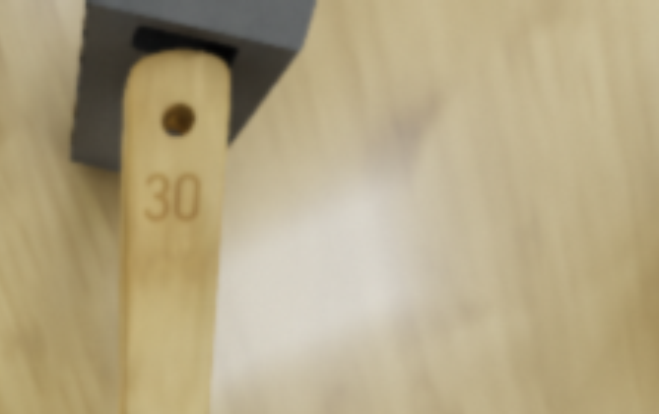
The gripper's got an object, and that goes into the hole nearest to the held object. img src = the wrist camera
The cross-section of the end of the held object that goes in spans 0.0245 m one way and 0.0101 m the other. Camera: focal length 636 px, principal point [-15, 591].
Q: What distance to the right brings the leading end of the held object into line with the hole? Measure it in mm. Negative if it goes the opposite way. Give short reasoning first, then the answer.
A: Leading end at [177, 59], hole at [183, 48]
Gap along the axis ≈ 2.3 mm
Pushed straight in, it lands at [179, 48]
Its miss has a component of 3.7 px to the left
Scale that way ≈ 4.13 px/mm
Offset = 3.7 / 4.13 = 0.9 mm
Answer: 0.9

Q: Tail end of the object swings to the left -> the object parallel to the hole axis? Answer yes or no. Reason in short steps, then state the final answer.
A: Leading end at [177, 59]
50 mm back along its center line: [166, 271]
If it were straight, that would be at [118, 279]
The difference has a component of 43.1 px to the right
At about 3.87 px/mm, that's 43.1 / 3.87 = 11.1 mm
Its tail end leans asin(11.1 / 50) = 13° that way, so its leading end points to the left
Answer: yes

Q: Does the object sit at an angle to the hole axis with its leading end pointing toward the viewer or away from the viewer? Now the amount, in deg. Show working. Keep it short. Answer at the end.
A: If it were straight, the object would be seen about 66° from end-on
It's seen about 55° from end-on
Its tail end leans 66 - 55 = 11° toward the viewer, so its leading end points away from the viewer
Answer: away, 11°
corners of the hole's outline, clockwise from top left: [136, 24], [241, 48], [228, 70], [130, 48]
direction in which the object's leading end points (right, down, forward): [0.03, -1.00, -0.08]
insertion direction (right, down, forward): [0.22, -0.93, -0.30]
